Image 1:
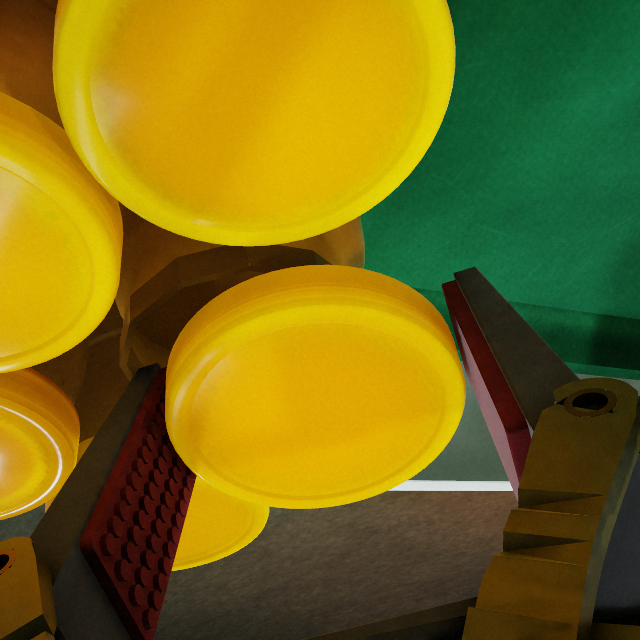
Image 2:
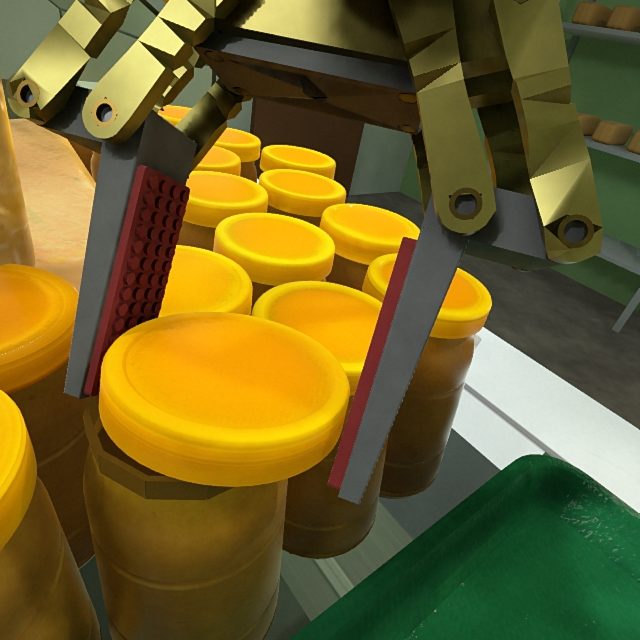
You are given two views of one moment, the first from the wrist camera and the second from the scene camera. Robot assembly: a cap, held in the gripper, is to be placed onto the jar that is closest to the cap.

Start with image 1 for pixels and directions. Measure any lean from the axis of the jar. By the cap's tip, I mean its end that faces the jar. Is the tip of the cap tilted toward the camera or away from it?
away
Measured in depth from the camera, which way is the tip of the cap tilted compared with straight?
Away from the camera
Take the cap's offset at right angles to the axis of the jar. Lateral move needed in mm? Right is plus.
-13 mm
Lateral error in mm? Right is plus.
13 mm
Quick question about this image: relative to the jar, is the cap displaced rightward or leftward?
It's displaced rightward.
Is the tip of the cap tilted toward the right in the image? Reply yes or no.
yes
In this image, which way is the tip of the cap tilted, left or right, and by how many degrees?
Right, 3.2 degrees
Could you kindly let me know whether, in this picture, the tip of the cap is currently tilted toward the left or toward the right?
The tip is tilted toward the right.
